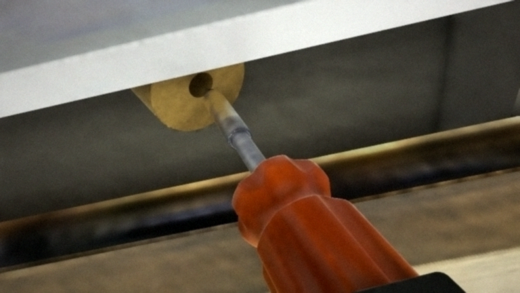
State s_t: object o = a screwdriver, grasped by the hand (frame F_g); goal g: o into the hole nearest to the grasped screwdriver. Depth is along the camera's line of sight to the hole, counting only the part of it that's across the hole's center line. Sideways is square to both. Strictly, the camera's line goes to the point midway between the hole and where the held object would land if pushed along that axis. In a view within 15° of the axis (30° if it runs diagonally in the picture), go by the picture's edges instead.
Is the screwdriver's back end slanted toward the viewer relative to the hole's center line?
Yes
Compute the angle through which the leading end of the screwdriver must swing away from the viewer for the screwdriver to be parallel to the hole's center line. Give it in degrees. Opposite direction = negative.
-22
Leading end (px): (207, 90)
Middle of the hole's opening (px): (201, 85)
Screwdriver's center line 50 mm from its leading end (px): (233, 128)
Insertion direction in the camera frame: [-0.60, -0.52, 0.61]
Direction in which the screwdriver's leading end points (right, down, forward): [-0.31, -0.41, 0.86]
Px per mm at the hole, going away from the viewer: 1.5
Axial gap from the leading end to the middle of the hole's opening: 6.1 mm
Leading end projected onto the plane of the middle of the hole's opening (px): (201, 85)
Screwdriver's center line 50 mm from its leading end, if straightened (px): (267, 141)
